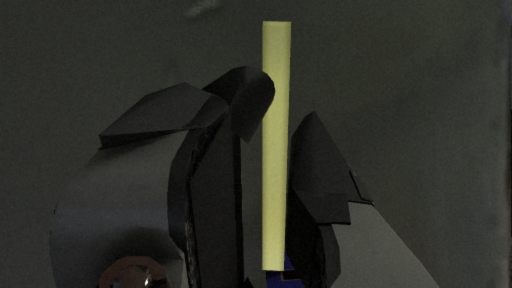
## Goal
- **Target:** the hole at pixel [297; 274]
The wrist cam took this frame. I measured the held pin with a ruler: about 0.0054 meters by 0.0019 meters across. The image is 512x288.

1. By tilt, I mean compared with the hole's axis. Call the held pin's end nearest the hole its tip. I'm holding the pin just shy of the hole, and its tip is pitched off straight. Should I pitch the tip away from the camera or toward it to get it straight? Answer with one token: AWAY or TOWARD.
TOWARD

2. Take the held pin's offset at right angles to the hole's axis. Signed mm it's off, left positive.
6 mm

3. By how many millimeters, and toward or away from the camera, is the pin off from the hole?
2 mm away from the camera.

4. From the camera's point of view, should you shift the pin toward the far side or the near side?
The near side

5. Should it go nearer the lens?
Yes

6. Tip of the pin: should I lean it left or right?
Right.

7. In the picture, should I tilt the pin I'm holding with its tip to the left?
No
